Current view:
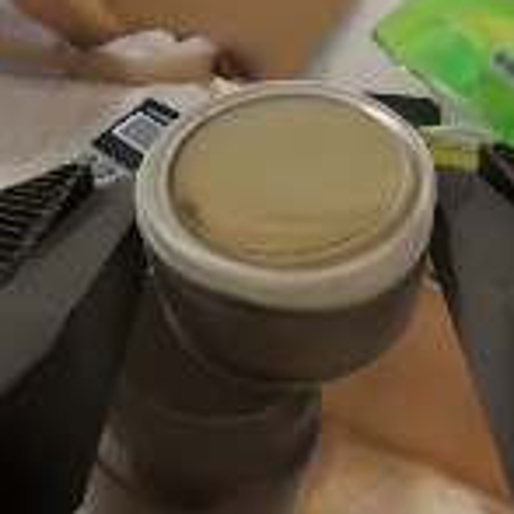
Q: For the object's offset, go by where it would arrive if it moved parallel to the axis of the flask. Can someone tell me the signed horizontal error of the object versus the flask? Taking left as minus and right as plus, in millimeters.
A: +16 mm
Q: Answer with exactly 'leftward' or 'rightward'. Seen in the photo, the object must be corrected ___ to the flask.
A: leftward
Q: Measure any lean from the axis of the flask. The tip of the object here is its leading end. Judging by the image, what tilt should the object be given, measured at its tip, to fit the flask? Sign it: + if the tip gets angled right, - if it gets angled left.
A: -11°
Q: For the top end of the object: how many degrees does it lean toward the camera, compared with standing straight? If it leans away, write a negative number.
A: +14°
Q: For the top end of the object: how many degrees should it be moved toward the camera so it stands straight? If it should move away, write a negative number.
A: -14°
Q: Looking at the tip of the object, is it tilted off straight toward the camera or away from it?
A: Away
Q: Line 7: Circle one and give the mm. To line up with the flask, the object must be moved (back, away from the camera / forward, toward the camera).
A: Forward, toward the camera, 10 mm
